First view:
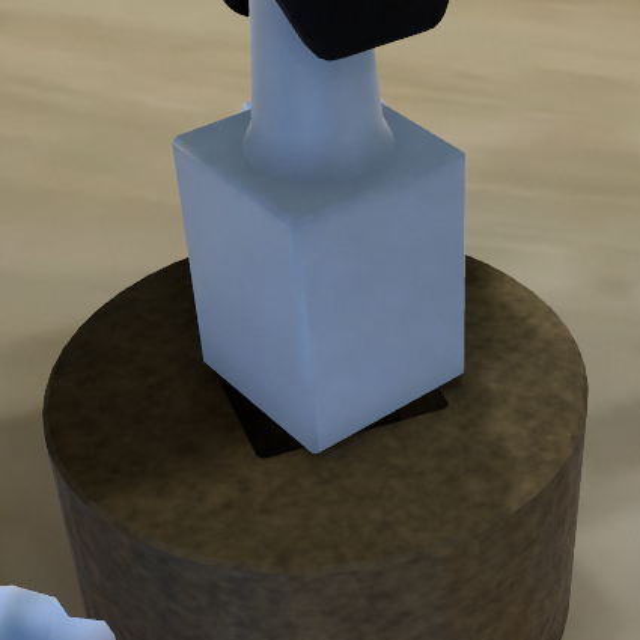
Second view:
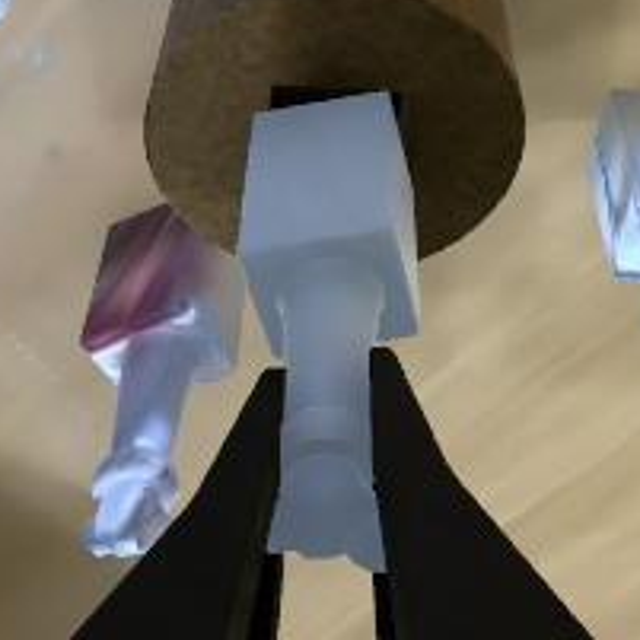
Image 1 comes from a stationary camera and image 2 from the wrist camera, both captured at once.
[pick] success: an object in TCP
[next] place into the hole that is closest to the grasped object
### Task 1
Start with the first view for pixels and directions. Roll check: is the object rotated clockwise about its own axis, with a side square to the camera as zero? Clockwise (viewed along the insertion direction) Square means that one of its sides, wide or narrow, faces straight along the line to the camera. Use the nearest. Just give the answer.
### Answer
No
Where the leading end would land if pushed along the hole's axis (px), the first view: (335, 371)
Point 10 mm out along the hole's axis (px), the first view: (319, 311)
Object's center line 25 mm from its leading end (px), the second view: (331, 257)
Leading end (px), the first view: (334, 368)
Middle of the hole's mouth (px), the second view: (336, 143)
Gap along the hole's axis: 0.5 mm

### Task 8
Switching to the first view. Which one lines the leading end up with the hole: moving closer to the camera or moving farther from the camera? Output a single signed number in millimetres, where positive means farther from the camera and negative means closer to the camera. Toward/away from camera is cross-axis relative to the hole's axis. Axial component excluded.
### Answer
-0.3
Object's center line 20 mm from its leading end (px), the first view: (325, 238)
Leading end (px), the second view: (335, 151)
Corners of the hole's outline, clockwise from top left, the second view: (271, 84), (413, 92), (397, 198), (263, 191)
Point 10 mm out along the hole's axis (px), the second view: (335, 183)

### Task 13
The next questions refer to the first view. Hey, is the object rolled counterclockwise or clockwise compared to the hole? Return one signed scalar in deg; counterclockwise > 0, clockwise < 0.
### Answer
+17
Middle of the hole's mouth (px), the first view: (323, 374)
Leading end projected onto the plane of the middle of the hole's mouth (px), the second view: (335, 149)
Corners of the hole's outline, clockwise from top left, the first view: (200, 342), (378, 300), (451, 406), (258, 460)
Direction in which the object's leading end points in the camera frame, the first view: [-0.06, 0.78, 0.63]

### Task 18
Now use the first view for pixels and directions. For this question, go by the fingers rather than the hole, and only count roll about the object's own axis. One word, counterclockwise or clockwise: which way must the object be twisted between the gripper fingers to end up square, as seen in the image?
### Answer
clockwise

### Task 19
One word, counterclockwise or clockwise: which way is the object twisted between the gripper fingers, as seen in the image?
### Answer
counterclockwise
